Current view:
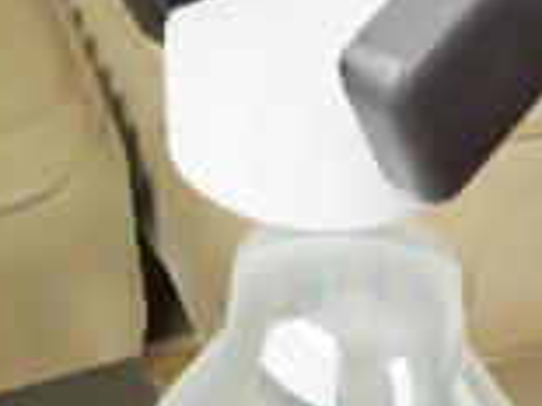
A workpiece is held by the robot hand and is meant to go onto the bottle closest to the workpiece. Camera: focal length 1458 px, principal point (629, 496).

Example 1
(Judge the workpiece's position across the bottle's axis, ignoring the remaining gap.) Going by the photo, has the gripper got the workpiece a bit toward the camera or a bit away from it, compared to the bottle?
A bit away from the camera, 5 mm.

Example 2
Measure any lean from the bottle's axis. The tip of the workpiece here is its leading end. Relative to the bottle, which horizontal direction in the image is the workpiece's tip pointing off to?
Left

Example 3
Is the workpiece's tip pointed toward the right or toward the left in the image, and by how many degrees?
Toward the left, 2°

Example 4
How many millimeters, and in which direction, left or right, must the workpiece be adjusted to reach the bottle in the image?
4 mm, right

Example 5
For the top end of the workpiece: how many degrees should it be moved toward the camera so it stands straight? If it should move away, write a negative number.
+2°

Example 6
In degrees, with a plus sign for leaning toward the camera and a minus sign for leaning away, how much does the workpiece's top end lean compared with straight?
-2°

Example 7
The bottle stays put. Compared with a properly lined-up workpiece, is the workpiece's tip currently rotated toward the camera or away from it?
The tip is rotated 2° toward the camera.
